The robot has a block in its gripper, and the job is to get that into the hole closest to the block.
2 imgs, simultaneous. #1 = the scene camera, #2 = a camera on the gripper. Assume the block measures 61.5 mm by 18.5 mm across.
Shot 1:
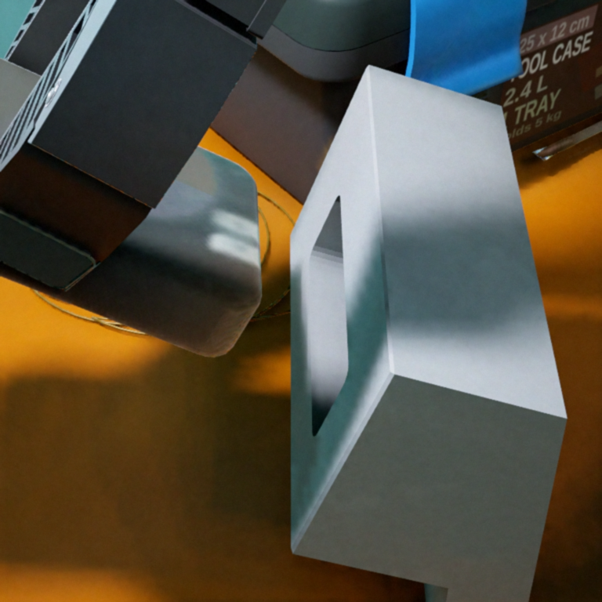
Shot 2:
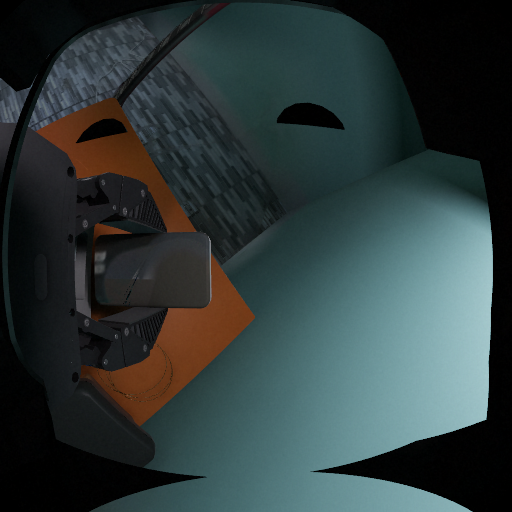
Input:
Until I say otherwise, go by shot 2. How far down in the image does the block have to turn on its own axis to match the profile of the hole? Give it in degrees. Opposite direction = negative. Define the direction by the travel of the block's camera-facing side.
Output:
-7
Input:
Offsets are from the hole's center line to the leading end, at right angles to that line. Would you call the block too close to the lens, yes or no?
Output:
Yes
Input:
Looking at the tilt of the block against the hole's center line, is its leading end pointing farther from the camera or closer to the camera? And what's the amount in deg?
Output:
farther, 9°
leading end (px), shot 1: (245, 264)
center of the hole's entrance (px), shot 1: (326, 309)
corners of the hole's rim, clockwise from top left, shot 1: (340, 189), (348, 374), (312, 442), (308, 255)
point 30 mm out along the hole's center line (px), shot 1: (205, 277)
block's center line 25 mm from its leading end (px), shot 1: (148, 223)
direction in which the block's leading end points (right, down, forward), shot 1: [0.88, 0.37, 0.30]
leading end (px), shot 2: (98, 269)
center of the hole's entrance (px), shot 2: (80, 264)
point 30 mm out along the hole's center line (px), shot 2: (108, 264)
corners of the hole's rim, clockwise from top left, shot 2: (78, 227), (88, 233), (84, 299), (74, 299)
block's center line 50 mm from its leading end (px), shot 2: (147, 270)
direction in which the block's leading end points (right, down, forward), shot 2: [-0.99, 0.01, -0.10]
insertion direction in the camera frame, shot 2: [-0.97, 0.00, -0.25]
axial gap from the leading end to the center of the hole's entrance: 21.1 mm
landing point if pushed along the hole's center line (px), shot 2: (79, 269)
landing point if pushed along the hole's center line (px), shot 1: (330, 287)
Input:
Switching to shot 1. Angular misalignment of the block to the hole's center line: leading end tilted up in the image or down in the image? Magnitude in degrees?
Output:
down, 7°
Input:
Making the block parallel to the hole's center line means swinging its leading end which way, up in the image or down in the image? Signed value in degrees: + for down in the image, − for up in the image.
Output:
-7
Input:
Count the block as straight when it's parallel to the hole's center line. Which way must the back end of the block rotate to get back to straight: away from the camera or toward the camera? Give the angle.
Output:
Away from the camera, 4°
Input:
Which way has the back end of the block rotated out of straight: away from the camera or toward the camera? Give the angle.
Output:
Toward the camera, 4°
